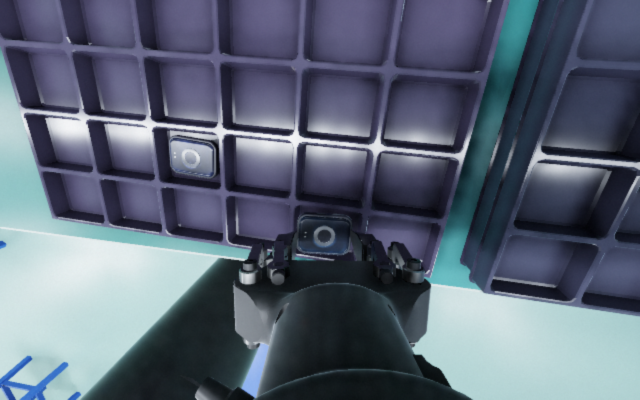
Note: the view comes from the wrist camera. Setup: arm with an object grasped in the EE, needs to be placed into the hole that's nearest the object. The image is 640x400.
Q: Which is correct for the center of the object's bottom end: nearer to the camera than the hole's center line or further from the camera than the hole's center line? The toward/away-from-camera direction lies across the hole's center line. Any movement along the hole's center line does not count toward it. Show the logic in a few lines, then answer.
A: Leading end at x=323, y=232, hole at x=325, y=234
Gap along the axis ≈ 9.7 mm
Pushed straight in, it lands at x=325, y=227
Its miss has a component of 6.3 px nearer to the camera
Scale that way ≈ 0.9 px/mm
Offset = 6.3 / 0.9 = 7.0 mm
Answer: Nearer

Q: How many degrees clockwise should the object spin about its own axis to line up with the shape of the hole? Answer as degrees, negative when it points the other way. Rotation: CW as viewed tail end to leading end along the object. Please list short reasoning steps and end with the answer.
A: Across its leading end, its midline runs from x=297, y=230 to x=350, y=233
Matched to the hole, that would run from x=297, y=230 to x=350, y=234
So it's rolled about 1° anticlockwise
Answer: +1

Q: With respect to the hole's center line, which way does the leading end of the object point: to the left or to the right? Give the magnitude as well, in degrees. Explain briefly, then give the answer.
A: Leading end at x=323, y=232
10 mm back along its center line: x=324, y=235
If it were straight, that would be at x=322, y=237
The difference has a component of 1.5 px to the right
At about 1.09 px/mm, that's 1.5 / 1.09 = 1.4 mm
Its tail end leans asin(1.4 / 10) = 8° that way, so its leading end points to the left
Answer: Left, 8°
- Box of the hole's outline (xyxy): [291, 204, 364, 263]
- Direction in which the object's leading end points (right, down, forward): [-0.02, -0.22, 0.98]
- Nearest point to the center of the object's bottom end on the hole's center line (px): x=324, y=239
